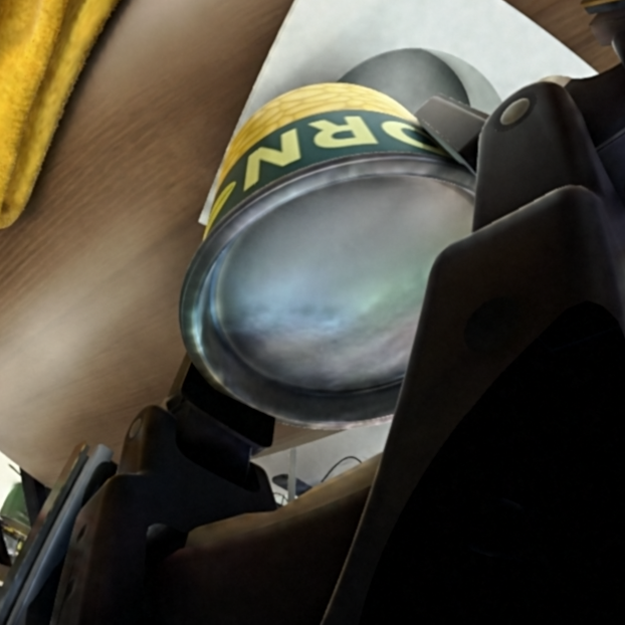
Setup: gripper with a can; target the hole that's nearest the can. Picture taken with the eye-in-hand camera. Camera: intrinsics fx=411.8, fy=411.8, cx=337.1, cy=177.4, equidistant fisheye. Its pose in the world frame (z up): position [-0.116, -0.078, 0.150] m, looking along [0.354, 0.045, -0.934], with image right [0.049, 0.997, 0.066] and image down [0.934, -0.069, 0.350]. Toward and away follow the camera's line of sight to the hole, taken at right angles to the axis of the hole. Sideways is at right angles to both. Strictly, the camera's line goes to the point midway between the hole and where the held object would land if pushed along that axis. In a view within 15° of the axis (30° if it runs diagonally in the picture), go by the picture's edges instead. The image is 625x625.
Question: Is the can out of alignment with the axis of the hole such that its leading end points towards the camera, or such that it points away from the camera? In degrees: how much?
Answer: Towards, 6 degrees
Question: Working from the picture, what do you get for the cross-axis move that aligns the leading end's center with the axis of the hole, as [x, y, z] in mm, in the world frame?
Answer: [-7.5, 25.3, 0.0]
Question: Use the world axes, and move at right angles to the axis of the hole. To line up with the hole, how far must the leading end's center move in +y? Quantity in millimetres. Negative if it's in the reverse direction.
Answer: 25
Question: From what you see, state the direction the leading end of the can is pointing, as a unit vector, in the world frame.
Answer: [-0.08, -0.07, -0.99]
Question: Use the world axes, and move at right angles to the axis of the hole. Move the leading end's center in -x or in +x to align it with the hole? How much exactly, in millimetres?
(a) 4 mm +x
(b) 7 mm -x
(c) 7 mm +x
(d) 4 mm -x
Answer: b
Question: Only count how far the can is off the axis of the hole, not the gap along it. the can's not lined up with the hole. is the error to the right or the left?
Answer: to the left
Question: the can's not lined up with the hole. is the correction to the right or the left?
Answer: to the right
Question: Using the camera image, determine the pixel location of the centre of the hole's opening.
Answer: (414, 157)
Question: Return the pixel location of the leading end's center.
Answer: (330, 191)
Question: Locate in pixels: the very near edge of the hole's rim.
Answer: (374, 56)
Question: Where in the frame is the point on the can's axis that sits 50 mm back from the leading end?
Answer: (365, 310)
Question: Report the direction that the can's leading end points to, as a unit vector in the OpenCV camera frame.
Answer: [-0.14, -0.42, 0.90]
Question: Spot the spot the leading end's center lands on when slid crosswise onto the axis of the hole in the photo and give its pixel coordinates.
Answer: (417, 160)
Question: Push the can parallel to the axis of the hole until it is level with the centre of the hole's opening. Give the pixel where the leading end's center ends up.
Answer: (330, 186)
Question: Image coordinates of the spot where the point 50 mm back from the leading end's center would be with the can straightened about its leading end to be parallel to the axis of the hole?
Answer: (345, 296)
